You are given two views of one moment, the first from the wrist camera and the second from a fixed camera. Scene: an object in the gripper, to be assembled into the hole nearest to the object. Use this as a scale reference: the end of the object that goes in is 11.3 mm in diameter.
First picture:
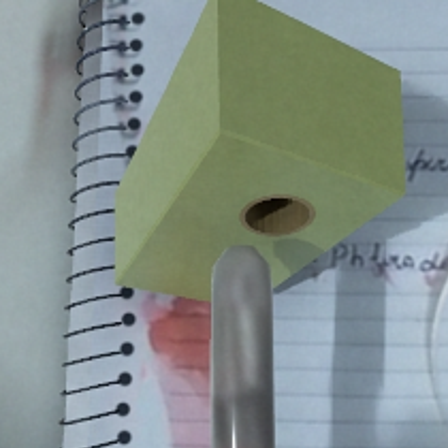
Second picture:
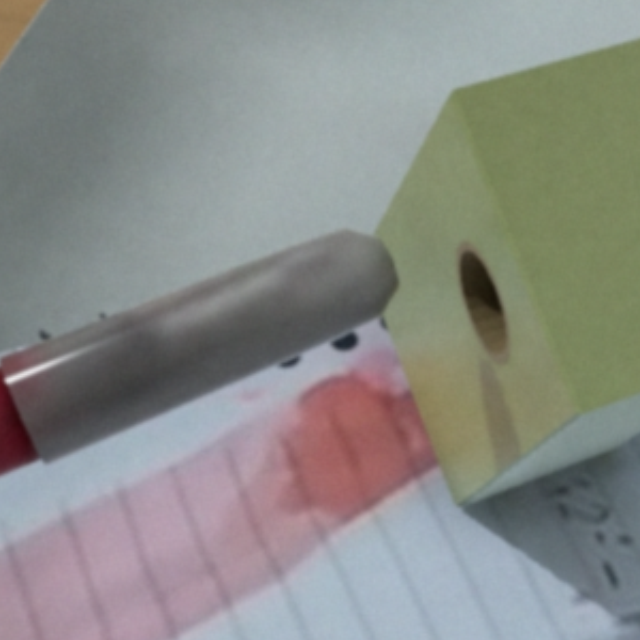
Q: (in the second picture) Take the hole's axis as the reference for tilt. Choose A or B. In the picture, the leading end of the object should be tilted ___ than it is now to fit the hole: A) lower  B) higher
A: A
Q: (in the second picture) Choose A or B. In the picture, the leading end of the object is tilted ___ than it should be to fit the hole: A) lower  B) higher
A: B
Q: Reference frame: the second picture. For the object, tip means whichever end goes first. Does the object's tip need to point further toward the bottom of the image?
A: Yes
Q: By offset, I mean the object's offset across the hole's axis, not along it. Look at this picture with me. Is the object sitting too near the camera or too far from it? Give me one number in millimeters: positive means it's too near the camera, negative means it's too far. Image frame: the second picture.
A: -1.5 mm
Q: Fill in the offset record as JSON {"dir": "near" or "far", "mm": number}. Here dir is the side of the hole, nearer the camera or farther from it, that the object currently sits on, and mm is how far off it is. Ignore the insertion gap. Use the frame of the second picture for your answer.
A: {"dir": "far", "mm": 1.5}
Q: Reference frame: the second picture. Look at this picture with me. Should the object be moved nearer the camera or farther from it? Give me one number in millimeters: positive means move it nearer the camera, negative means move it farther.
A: +1.5 mm
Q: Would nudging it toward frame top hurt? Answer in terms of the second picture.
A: Yes
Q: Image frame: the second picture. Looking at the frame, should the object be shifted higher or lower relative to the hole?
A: Lower
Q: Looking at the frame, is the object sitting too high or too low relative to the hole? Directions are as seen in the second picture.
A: Too high
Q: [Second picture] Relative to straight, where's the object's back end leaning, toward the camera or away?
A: It's leaning away from the camera.
